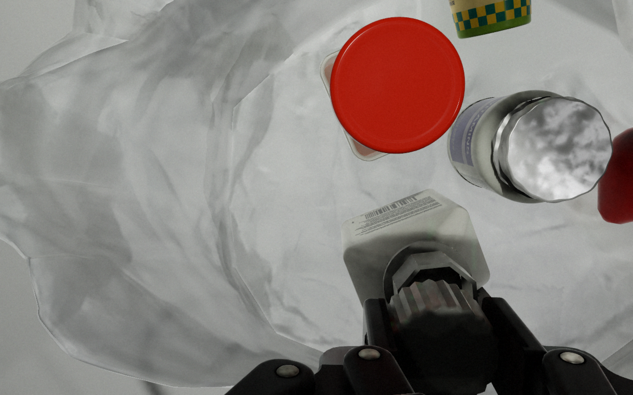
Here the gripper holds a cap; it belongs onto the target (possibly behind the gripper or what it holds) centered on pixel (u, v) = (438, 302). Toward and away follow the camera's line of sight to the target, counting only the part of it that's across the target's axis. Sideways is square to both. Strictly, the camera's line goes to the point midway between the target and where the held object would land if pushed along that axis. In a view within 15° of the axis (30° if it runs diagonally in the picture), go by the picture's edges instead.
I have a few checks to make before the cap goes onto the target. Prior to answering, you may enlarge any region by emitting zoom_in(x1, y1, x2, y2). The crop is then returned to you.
zoom_in(330, 215, 510, 395)
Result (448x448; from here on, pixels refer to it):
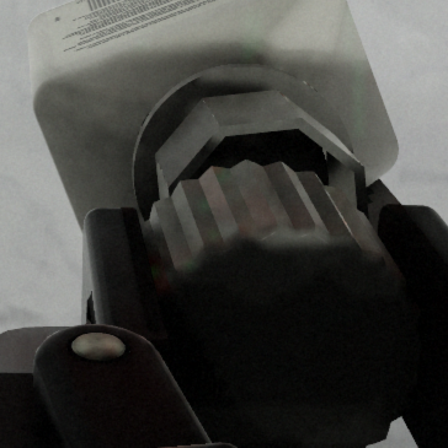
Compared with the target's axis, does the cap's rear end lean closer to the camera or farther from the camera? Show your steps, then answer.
If it were straight, the cap would be seen about 24° from end-on
It's seen about 28° from end-on
Its rear end leans 28 - 24 = 4° farther from the camera, so its leading end points closer to the camera
=> farther
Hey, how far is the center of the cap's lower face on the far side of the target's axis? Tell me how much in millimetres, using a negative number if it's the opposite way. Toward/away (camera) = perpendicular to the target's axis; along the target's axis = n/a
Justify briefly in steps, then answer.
Leading end at (251, 281), target at (269, 217)
Gap along the axis ≈ 7.2 mm
Pushed straight on, it lands at (241, 261)
Its miss has a component of 26.4 px farther from the camera
Scale that way ≈ 7.3 px/mm
Offset = 26.4 / 7.3 = 3.6 mm
=> 3.6
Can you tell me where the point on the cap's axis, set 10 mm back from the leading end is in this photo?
(267, 319)
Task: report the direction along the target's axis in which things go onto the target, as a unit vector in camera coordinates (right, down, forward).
[0.03, -0.13, 0.99]
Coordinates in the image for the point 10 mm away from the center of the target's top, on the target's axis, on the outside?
(285, 243)
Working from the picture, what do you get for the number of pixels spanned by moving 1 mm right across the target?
7.6
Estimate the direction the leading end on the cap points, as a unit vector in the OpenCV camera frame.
[0.02, -0.21, 0.98]
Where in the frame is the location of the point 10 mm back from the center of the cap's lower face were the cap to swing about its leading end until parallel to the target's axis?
(266, 313)
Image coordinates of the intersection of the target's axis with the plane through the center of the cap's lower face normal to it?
(281, 236)
